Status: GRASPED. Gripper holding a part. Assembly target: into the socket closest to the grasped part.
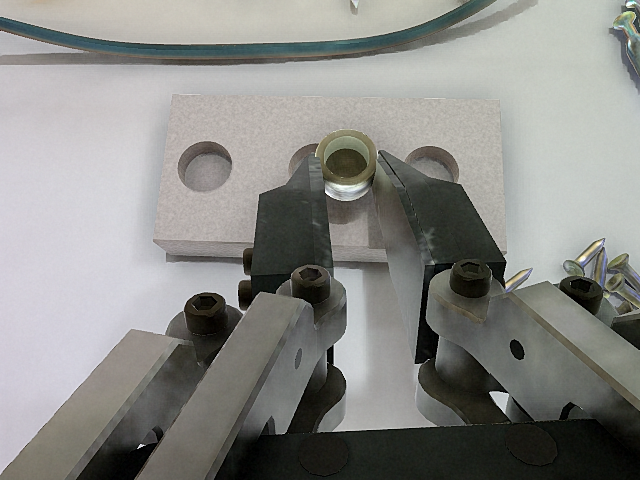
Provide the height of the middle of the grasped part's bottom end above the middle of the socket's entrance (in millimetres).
9.5 mm
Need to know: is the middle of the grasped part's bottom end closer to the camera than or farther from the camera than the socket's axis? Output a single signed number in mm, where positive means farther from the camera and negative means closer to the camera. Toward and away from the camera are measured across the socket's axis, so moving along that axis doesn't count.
-6.8
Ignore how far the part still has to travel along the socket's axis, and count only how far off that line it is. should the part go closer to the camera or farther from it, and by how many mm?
farther from the camera, 6.8 mm
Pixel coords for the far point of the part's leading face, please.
(343, 151)
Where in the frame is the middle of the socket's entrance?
(316, 169)
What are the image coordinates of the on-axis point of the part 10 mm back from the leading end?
(346, 159)
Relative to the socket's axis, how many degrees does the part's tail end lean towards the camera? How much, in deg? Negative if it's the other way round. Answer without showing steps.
-1.1
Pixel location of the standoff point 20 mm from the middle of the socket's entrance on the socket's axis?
(311, 136)
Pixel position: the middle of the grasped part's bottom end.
(345, 176)
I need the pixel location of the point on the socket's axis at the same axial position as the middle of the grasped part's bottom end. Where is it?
(314, 154)
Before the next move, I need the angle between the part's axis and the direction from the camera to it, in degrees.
23.4°
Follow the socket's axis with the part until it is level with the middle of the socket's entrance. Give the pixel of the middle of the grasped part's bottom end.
(345, 189)
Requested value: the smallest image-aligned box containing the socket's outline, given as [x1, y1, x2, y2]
[288, 143, 344, 195]
